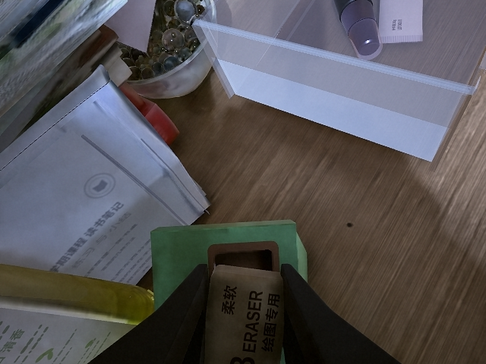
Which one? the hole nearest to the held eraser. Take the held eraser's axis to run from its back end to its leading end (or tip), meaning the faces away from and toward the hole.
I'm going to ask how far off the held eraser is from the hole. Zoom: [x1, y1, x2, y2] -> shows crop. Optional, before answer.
[140, 184, 320, 364]
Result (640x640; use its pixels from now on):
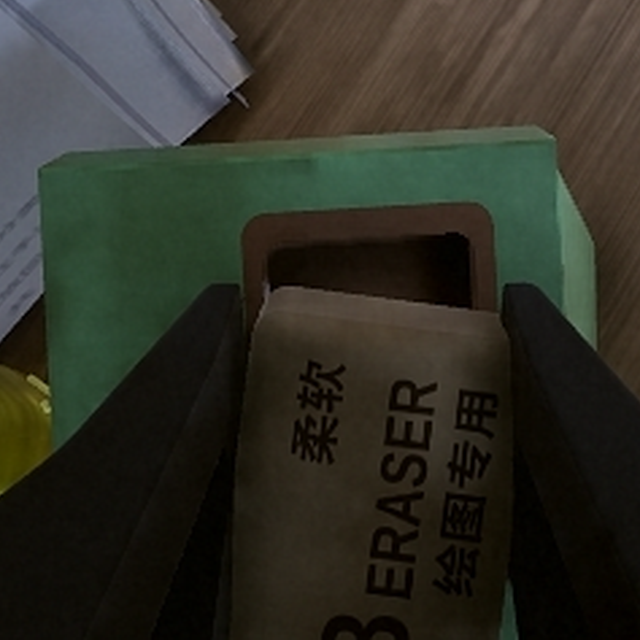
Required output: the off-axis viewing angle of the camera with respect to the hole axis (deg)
18°
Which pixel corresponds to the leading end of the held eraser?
(368, 495)
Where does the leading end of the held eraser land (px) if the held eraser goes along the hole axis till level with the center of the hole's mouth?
(363, 399)
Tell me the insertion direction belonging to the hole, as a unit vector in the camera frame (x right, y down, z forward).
[-0.02, 0.01, 1.00]
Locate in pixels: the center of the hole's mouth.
(377, 402)
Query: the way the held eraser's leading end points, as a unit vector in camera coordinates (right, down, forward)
[0.01, 0.04, 1.00]
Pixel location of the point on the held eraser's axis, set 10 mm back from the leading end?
(367, 537)
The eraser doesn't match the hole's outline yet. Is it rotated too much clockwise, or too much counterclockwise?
It's rotated too much clockwise.
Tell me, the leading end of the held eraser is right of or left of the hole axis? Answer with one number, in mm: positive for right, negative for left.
-1.6
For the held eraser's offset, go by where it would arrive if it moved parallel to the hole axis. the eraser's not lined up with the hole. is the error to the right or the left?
to the left
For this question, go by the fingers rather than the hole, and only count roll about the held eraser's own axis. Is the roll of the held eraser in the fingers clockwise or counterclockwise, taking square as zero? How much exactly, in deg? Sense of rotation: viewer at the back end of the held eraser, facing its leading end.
Clockwise, 8°
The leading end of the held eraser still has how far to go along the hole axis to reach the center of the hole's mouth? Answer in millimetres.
28.5 mm
